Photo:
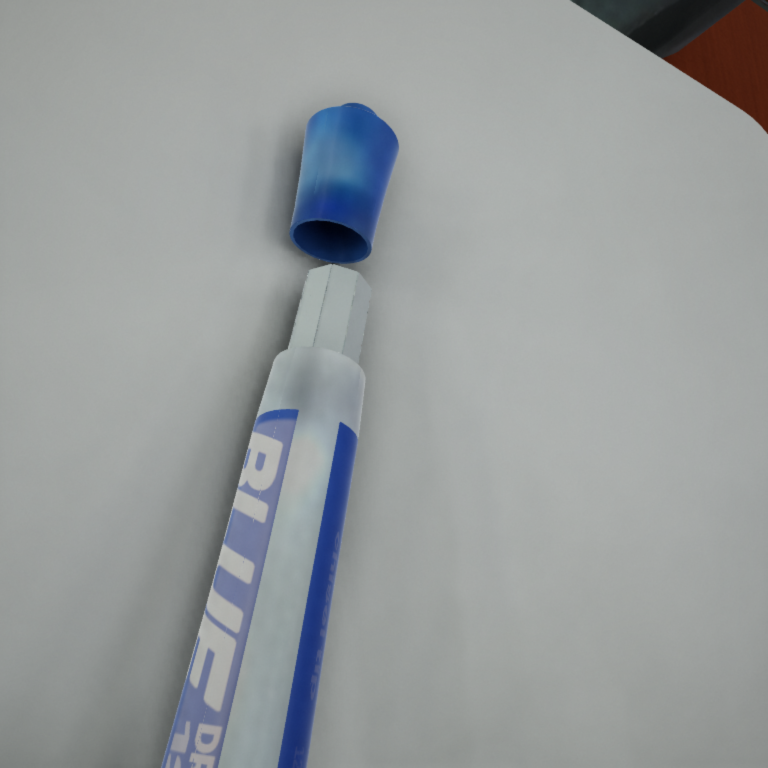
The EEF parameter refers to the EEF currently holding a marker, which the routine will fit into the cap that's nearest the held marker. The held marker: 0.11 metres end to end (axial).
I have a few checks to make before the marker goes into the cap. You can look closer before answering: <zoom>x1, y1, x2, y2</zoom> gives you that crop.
<zoom>180, 120, 510, 450</zoom>
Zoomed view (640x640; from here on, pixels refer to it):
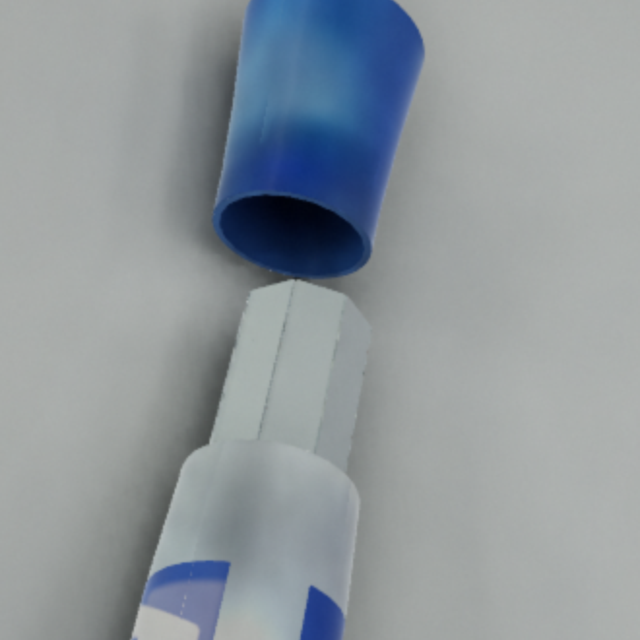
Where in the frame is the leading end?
(305, 324)
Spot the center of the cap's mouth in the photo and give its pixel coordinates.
(292, 237)
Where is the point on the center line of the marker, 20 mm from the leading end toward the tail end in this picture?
(268, 500)
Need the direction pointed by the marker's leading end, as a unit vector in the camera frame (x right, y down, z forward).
[0.13, -0.85, 0.50]
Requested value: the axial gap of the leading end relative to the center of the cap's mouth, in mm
8.1
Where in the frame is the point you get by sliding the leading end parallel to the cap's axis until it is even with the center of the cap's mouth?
(321, 251)
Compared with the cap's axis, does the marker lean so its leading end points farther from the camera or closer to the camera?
farther
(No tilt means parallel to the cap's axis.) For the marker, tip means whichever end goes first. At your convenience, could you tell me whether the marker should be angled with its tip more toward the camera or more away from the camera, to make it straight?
Toward
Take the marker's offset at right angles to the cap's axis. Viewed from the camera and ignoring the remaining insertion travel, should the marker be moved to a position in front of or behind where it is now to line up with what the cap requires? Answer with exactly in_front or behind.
in_front
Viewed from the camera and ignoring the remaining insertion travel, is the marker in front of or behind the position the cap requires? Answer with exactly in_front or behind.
behind
